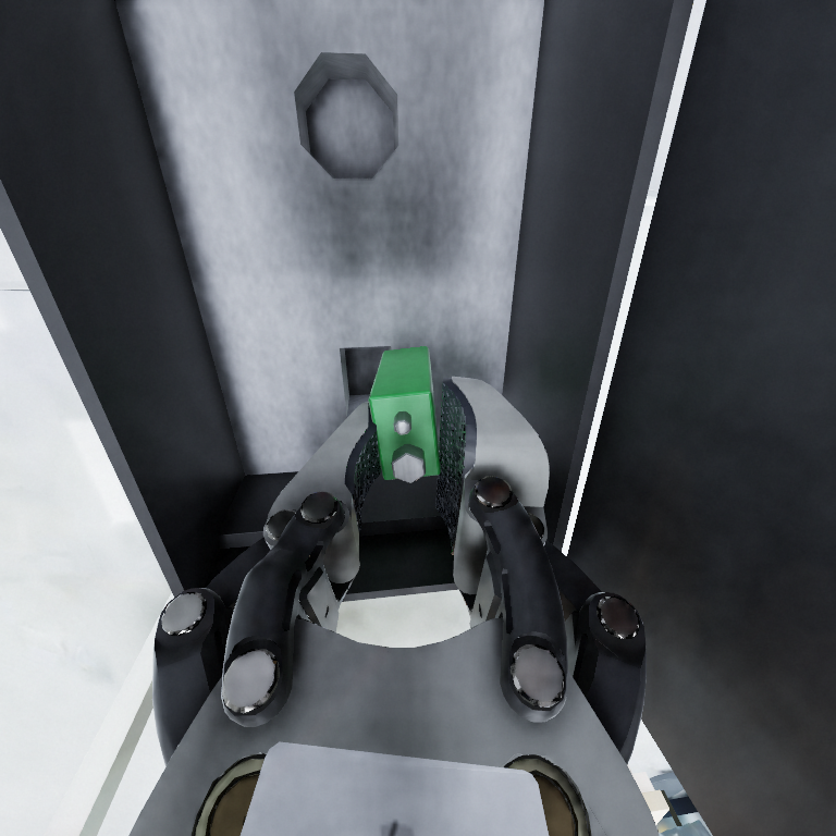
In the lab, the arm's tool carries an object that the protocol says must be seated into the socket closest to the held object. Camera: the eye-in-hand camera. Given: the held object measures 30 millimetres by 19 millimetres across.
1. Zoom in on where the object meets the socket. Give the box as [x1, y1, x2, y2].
[270, 290, 510, 530]
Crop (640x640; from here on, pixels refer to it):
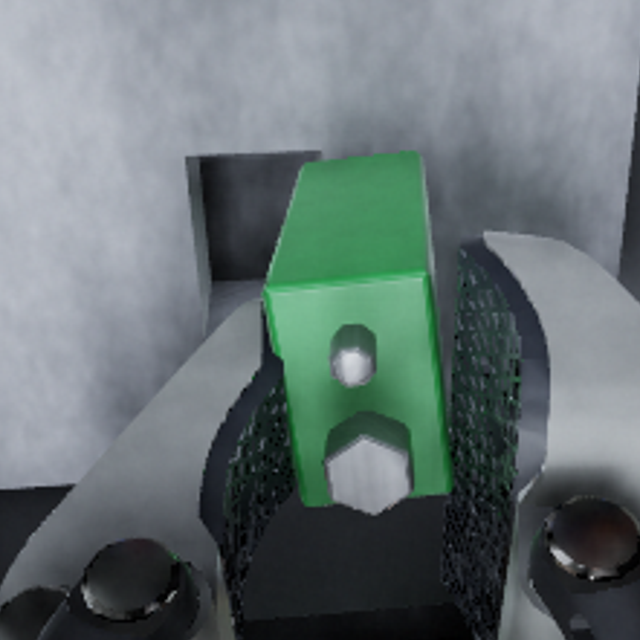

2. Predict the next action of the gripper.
Tilt the object's back end 7° to the right and 2° further from the camera, pivoting on its leading end. Twist it 6° clockwise, as seen from its back end. Move the object 17.8 mm to the left. Then slide it straight in.

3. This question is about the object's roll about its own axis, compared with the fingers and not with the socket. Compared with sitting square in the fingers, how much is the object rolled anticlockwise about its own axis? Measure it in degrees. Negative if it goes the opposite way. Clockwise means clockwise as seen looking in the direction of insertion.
+7

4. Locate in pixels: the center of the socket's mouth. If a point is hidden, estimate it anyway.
[260, 249]

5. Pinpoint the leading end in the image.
[372, 245]

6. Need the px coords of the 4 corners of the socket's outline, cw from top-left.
[183, 155], [322, 149], [330, 334], [203, 342]

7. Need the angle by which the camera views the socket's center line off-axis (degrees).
23°

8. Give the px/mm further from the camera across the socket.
5.8

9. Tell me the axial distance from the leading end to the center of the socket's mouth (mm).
2.8 mm

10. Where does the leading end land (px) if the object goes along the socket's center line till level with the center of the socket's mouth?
[370, 239]

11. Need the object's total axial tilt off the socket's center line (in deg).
7°
